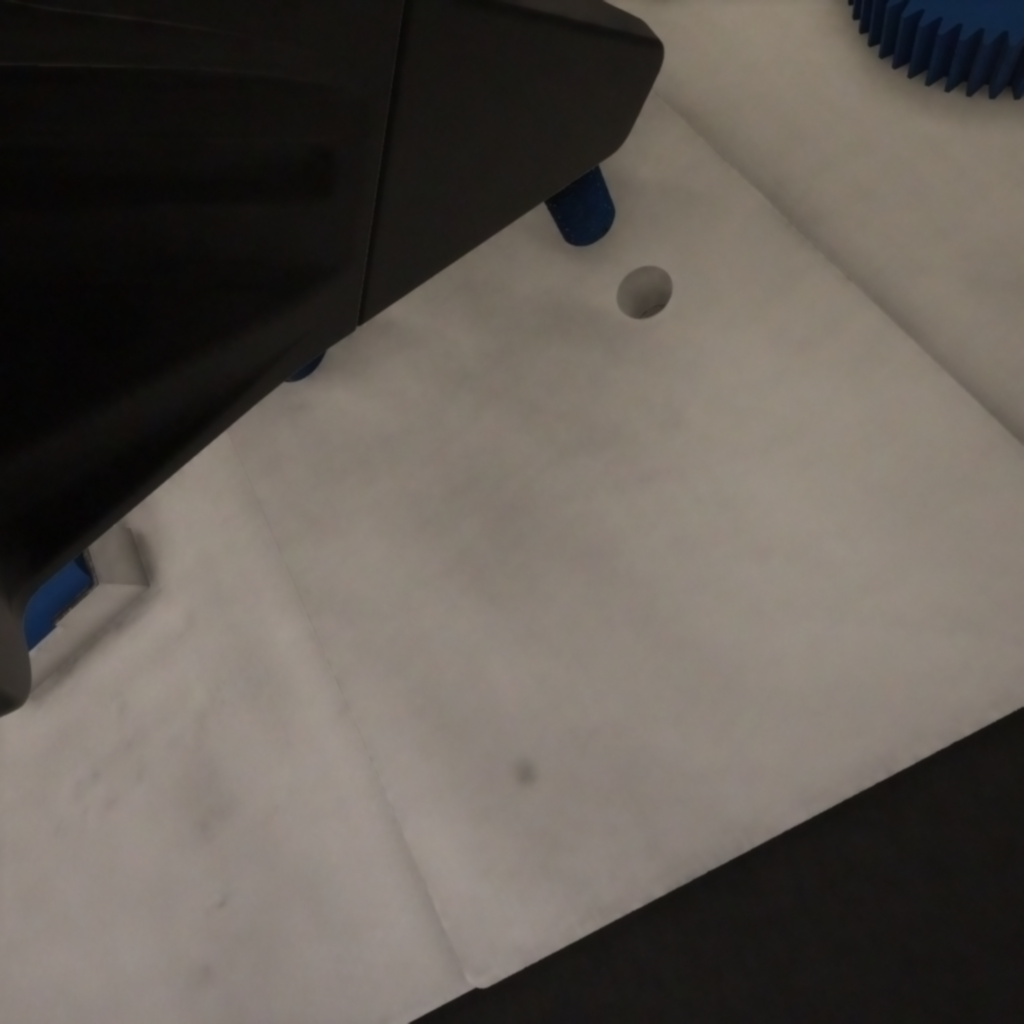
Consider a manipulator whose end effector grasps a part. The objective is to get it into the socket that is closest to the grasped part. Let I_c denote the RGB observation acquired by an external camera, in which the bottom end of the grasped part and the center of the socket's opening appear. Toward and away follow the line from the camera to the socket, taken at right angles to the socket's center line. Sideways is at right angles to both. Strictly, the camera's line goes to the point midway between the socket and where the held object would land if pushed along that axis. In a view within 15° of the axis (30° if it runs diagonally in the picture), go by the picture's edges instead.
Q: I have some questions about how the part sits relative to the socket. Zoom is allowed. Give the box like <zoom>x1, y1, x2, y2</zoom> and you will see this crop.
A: <zoom>500, 130, 690, 320</zoom>
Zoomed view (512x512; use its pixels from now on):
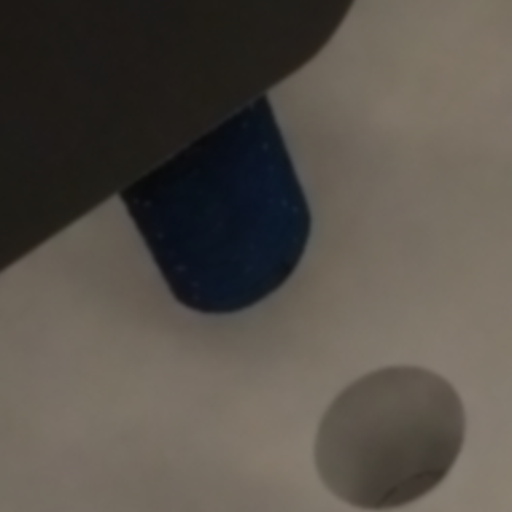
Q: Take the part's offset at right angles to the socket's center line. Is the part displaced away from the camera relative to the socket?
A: Yes
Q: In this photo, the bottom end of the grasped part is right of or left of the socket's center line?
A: left
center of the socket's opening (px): (387, 436)
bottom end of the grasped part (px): (236, 243)
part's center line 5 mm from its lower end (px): (208, 182)
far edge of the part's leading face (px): (209, 187)
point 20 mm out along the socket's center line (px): (300, 243)
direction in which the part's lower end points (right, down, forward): [0.39, 0.19, 0.90]
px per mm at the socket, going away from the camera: 14.7
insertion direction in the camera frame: [0.41, 0.16, 0.90]
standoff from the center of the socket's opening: 16.2 mm
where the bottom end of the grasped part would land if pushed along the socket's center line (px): (314, 396)
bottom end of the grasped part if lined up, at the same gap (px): (319, 285)
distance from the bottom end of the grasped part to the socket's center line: 5.6 mm
